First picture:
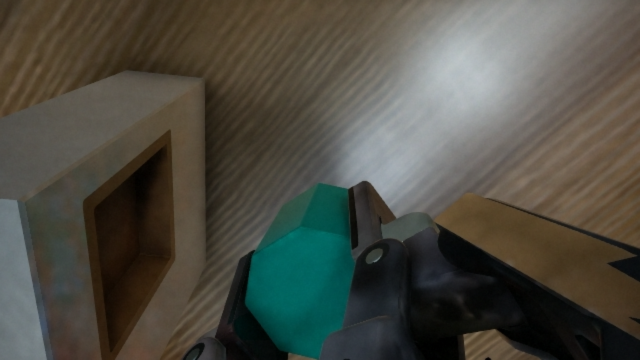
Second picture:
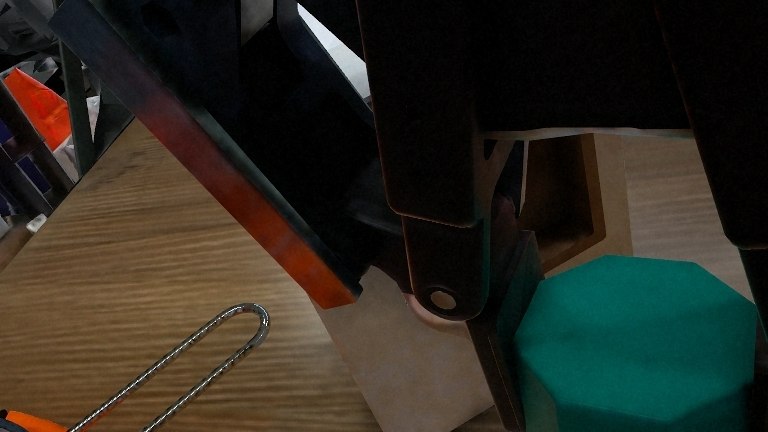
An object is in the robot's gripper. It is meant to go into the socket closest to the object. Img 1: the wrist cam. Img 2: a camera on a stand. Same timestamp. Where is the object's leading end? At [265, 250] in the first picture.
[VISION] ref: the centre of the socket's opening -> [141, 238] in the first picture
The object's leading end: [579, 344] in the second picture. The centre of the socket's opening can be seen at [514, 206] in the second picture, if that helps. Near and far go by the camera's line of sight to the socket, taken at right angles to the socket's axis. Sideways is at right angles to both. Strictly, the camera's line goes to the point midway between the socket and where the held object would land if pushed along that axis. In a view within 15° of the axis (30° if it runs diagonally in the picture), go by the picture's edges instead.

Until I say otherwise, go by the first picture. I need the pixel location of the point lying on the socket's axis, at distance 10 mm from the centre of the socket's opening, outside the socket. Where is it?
[177, 241]

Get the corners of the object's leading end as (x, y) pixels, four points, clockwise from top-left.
[282, 201], [274, 249], [242, 312], [252, 251]

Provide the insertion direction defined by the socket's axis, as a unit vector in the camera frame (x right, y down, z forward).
[-0.99, -0.10, 0.00]

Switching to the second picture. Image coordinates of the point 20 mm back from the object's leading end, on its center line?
[640, 411]

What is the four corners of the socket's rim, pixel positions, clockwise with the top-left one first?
[416, 172], [573, 88], [594, 233], [463, 309]

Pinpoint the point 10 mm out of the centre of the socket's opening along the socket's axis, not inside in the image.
[539, 226]

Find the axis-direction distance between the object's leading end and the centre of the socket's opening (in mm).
32.2 mm

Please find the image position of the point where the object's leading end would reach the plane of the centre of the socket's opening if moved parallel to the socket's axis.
[496, 261]

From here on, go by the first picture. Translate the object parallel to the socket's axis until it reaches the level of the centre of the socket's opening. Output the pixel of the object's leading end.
[160, 239]

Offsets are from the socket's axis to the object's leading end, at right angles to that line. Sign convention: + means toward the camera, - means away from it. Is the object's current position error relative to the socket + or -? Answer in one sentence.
The error is -.

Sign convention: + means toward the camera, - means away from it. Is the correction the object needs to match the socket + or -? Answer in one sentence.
The correction is +.

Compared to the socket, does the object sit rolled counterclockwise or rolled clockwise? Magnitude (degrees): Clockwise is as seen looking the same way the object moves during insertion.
Clockwise, 6°

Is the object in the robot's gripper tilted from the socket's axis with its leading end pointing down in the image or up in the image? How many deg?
Up, 7°

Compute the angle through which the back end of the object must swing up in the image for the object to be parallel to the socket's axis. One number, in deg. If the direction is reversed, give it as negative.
7

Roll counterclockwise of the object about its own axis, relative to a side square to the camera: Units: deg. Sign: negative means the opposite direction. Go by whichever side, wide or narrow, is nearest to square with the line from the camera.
27

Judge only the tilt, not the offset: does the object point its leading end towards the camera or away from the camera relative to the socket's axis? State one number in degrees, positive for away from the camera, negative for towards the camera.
2
